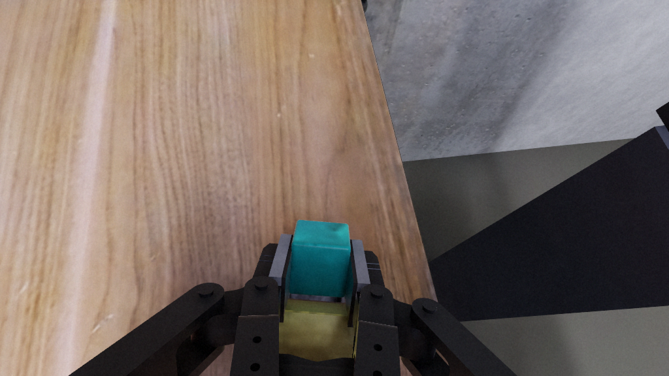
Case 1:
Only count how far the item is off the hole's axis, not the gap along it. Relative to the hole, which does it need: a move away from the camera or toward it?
away
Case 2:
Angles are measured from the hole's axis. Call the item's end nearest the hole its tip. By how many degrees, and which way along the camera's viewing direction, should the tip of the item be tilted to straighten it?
21° toward the camera
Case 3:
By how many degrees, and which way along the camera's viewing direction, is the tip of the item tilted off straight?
21° away from the camera
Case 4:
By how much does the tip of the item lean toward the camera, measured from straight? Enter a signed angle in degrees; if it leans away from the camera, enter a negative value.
-21°
